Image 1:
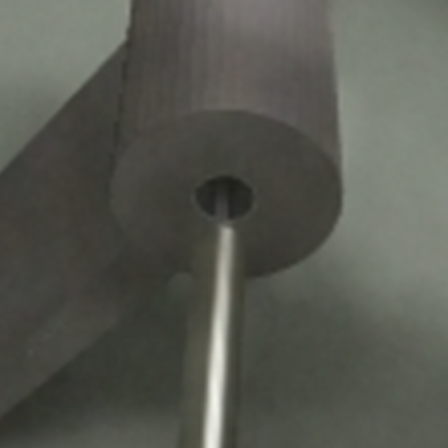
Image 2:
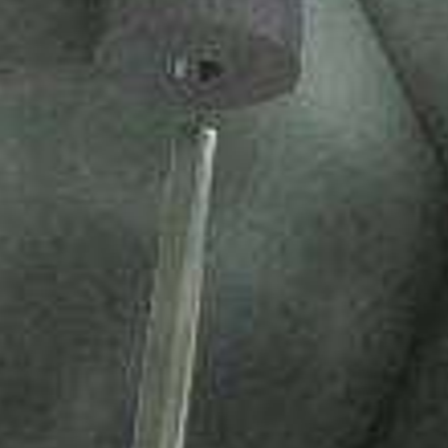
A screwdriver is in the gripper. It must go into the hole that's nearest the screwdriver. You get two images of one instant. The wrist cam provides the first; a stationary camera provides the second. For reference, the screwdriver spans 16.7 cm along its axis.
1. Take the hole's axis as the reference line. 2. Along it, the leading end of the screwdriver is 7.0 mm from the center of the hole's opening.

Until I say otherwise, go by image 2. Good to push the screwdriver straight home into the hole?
Not yet. Shift the screwdriver 0.8 mm to the left and 1.8 mm further from the camera. Then slide it straight in.
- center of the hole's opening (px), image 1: (225, 198)
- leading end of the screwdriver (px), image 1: (221, 236)
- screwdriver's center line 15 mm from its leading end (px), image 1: (213, 369)
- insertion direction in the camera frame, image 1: [0.08, -0.56, 0.83]
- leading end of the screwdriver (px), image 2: (199, 127)
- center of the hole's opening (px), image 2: (196, 70)
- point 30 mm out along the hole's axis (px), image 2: (167, 360)
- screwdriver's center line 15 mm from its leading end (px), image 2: (181, 276)
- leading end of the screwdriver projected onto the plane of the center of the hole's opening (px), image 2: (205, 63)
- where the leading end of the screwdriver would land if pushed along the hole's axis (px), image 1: (222, 182)
